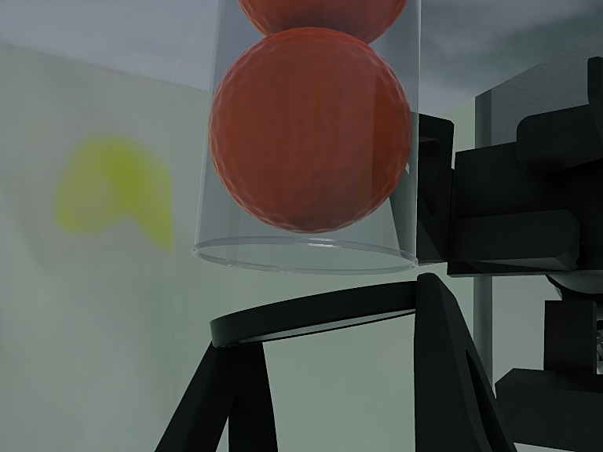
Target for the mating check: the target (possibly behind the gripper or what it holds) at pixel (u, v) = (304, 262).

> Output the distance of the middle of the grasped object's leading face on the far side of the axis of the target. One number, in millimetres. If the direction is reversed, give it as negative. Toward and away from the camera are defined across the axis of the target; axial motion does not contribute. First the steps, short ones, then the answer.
Leading end at x=320, y=304, target at x=304, y=262
Gap along the axis ≈ 8.1 mm
Pushed straight on, it lands at x=322, y=266
Its miss has a component of 3.0 px away from the camera
Scale that way ≈ 0.59 px/mm
Offset = 3.0 / 0.59 = 5.1 mm
Answer: 5.1
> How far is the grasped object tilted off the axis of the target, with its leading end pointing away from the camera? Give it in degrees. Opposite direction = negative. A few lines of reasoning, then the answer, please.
If it were straight, the grasped object would be seen about 87° from end-on
It's seen about 86° from end-on
Its rear end leans 87 - 86 = 1° toward the camera, so its leading end points away from the camera
Answer: 1
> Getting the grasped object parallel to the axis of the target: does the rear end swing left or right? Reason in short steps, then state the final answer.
Leading end at x=320, y=304
10 mm back along its center line: x=329, y=351
If it were straight, that would be at x=318, y=352
The difference has a component of 11.0 px right
At about 4.78 px/mm, that's 11.0 / 4.78 = 2.3 mm
Its rear end leans asin(2.3 / 10) = 13° that way, so its leading end points left
Answer: left
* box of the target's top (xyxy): [191, 243, 416, 275]
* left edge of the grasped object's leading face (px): x=211, y=323
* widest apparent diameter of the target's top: 226 px
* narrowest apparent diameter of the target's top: 29 px
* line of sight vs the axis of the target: 83 deg
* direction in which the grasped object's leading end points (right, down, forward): [-0.17, -0.96, 0.21]
